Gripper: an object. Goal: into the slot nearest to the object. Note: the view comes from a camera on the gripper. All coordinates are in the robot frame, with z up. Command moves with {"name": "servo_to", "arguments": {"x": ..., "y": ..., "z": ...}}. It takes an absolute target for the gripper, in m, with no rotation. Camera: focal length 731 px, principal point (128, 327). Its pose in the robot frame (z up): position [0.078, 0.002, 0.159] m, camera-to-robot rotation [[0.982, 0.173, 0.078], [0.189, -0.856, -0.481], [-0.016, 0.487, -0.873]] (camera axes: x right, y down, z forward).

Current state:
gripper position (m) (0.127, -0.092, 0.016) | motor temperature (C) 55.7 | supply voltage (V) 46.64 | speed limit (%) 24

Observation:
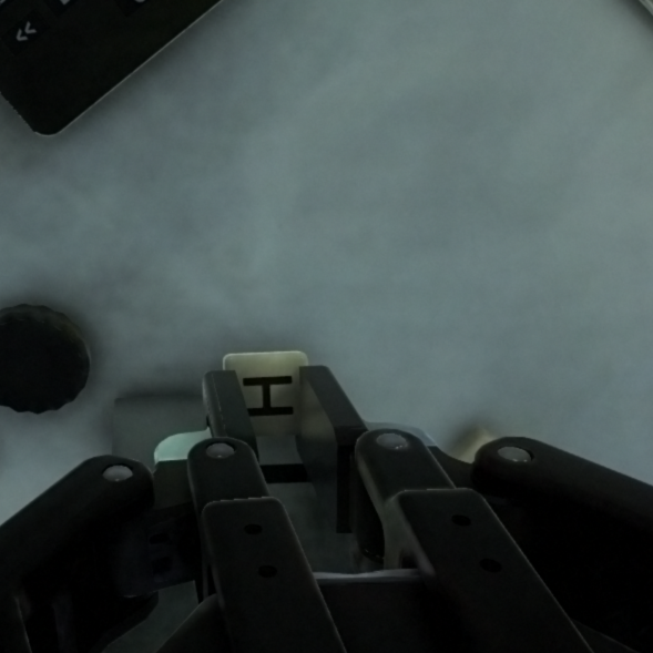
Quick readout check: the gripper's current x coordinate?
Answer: 0.127 m
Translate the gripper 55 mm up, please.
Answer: {"name": "servo_to", "arguments": {"x": 0.127, "y": -0.092, "z": 0.071}}
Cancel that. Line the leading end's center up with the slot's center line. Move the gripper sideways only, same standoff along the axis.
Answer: {"name": "servo_to", "arguments": {"x": 0.127, "y": -0.092, "z": 0.016}}
